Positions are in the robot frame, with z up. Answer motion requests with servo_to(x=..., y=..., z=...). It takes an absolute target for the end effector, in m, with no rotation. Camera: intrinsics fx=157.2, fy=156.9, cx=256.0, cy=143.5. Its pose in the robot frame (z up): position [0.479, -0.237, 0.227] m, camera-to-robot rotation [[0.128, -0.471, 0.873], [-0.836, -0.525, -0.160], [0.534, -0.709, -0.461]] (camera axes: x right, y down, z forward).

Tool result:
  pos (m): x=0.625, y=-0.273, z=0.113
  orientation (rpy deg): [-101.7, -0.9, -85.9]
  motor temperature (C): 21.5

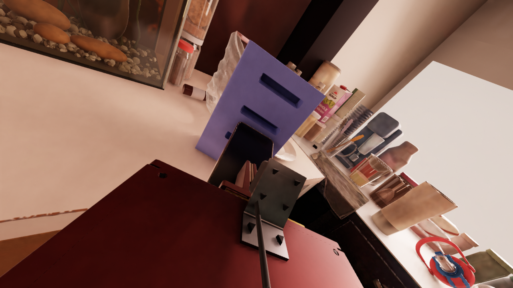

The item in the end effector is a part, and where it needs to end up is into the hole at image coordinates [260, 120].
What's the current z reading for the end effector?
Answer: 0.113
